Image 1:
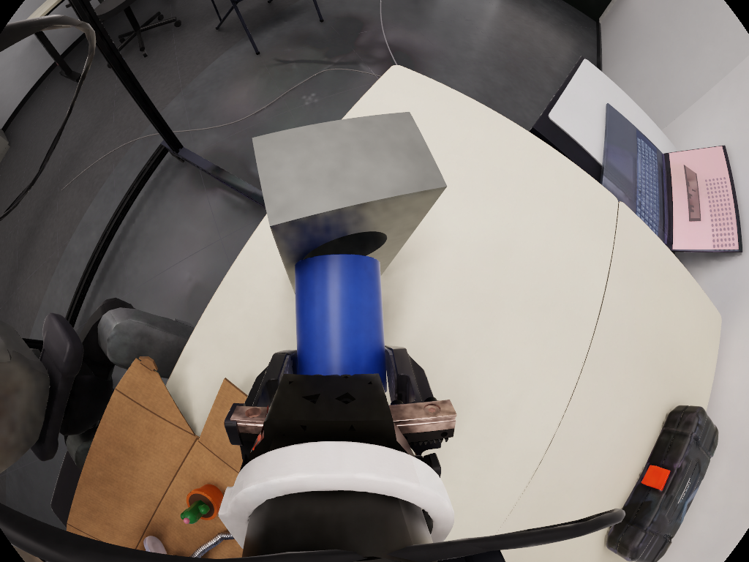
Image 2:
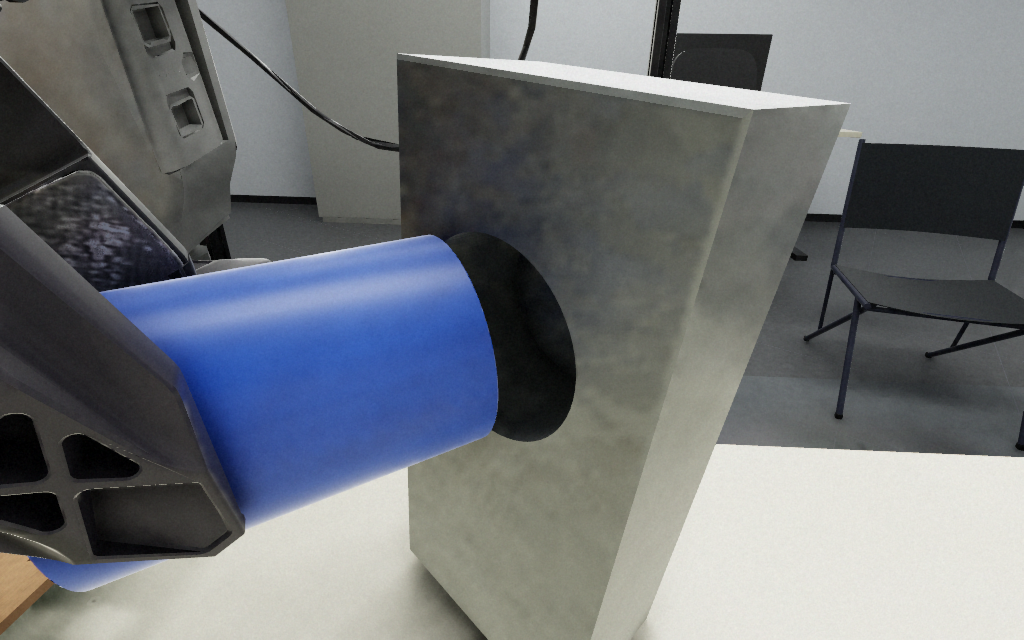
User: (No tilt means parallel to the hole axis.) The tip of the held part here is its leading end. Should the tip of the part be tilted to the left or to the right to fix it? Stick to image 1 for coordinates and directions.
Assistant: The tip should be tilted to the left.
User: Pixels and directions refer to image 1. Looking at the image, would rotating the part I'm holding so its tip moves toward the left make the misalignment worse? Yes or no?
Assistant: No
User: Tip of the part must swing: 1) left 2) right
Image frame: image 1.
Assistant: 1
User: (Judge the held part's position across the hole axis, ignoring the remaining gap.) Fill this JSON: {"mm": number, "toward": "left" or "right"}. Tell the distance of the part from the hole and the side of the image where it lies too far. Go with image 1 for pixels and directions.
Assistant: {"mm": 7, "toward": "left"}
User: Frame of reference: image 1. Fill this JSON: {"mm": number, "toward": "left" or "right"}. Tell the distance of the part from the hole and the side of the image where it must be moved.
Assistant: {"mm": 7, "toward": "right"}
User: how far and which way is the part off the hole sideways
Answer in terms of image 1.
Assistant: 7 mm left
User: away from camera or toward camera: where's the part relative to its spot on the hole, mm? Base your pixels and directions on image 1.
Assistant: toward camera, 1 mm
